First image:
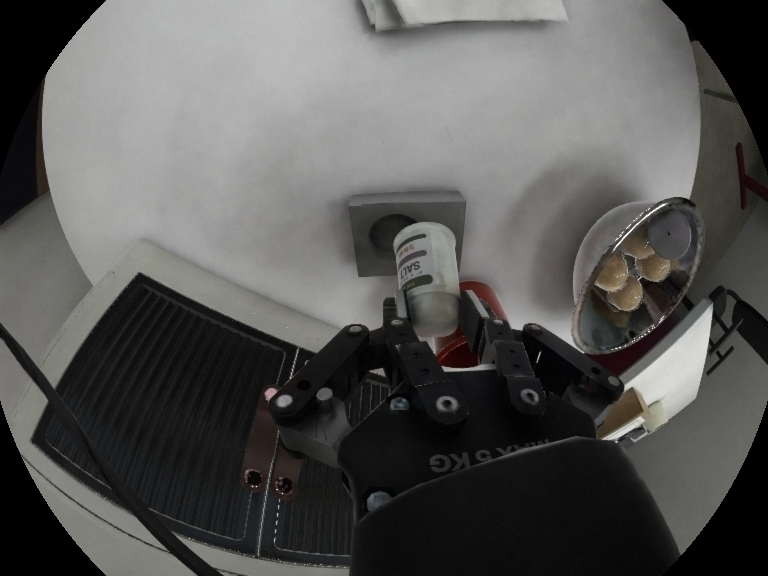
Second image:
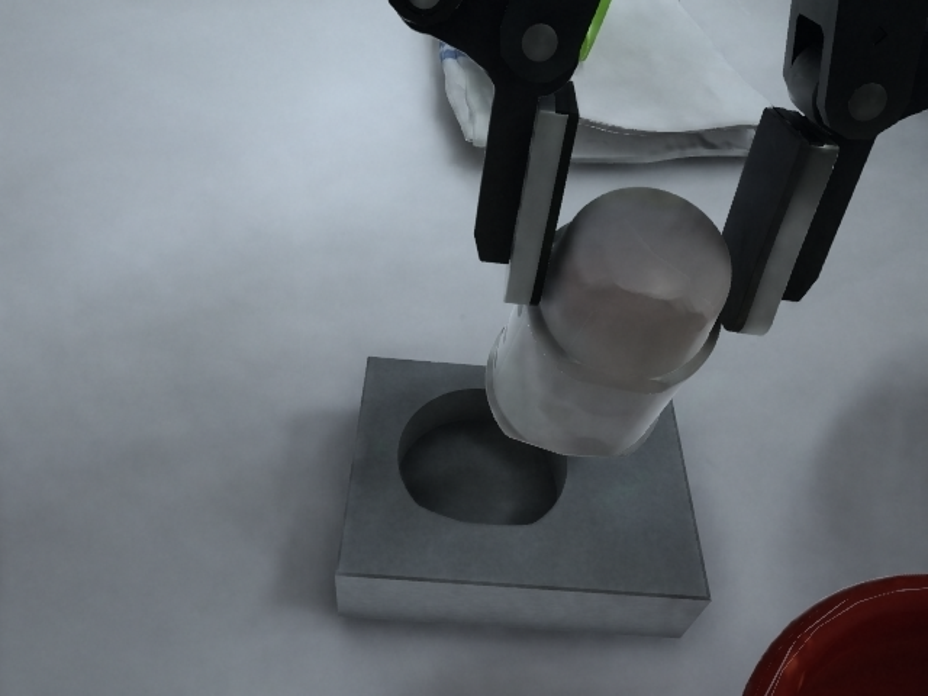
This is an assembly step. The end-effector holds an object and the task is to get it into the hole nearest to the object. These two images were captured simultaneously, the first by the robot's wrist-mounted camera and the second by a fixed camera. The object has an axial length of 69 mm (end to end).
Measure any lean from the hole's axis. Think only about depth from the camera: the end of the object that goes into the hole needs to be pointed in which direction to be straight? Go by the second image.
Toward the camera
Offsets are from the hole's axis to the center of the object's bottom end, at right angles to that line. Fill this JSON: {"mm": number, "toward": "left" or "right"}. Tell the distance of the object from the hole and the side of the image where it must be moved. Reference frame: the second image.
{"mm": 17.5, "toward": "left"}
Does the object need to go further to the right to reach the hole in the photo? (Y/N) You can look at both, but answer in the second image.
N
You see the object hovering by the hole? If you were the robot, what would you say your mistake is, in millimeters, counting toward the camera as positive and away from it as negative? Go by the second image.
-13.2 mm
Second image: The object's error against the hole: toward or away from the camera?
Away
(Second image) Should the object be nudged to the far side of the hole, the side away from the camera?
No
